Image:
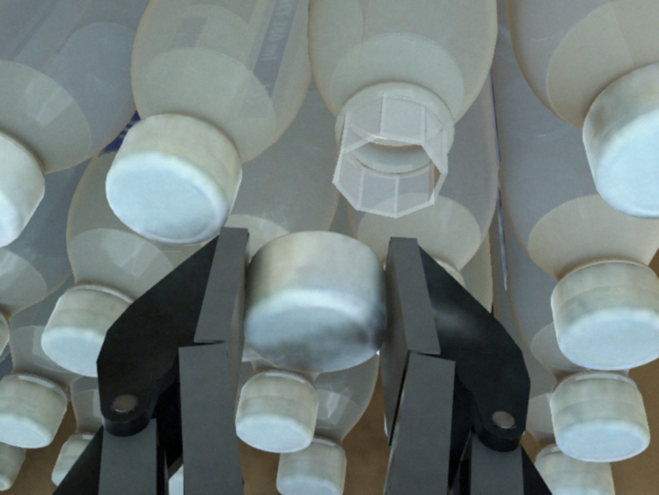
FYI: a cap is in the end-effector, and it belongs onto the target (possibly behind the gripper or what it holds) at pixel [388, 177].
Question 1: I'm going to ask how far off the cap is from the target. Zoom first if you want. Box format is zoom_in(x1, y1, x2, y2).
zoom_in(210, 50, 550, 390)
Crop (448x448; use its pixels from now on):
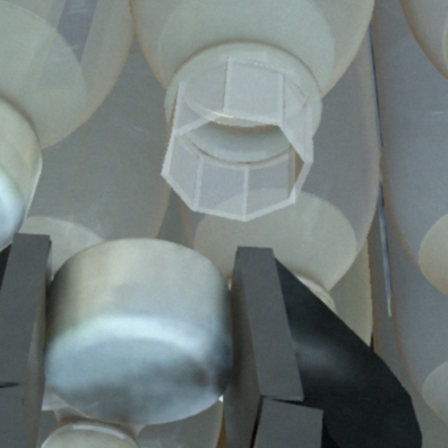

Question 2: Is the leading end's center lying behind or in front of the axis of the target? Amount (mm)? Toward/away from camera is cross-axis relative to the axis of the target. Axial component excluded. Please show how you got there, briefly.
Leading end at (140, 296), target at (235, 168)
Gap along the axis ≈ 17.7 mm
Pushed straight on, it lands at (151, 225)
Its miss has a component of 66.5 px away from the viewer
Scale that way ≈ 3.87 px/mm
Offset = 66.5 / 3.87 = 17.2 mm
Answer: 17.2 mm behind

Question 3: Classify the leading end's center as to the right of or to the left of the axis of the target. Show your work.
Leading end at (140, 296), target at (235, 168)
Gap along the axis ≈ 17.7 mm
Pushed straight on, it lands at (151, 225)
Its miss has a component of 76.9 px to the left
Scale that way ≈ 5.4 px/mm
Offset = 76.9 / 5.4 = 14.2 mm
Answer: Left

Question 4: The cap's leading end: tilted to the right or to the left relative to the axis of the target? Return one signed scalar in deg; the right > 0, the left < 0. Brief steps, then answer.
Leading end at (140, 296)
10 mm back along its center line: (138, 342)
If it were straight, that would be at (132, 341)
The difference has a component of 5.6 px to the right
At about 5.83 px/mm, that's 5.6 / 5.83 = 1.0 mm
Its rear end leans asin(1.0 / 10) = 6° that way, so its leading end points to the left
Answer: -6

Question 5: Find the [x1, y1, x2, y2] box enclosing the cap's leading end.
[49, 236, 230, 348]

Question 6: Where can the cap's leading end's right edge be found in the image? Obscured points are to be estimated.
(230, 300)

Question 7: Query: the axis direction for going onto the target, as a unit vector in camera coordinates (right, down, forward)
[0.11, -0.75, 0.66]

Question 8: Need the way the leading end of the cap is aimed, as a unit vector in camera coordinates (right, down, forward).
[0.01, -0.76, 0.65]

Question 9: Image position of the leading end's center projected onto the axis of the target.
(230, 241)

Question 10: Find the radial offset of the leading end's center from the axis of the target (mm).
22.3
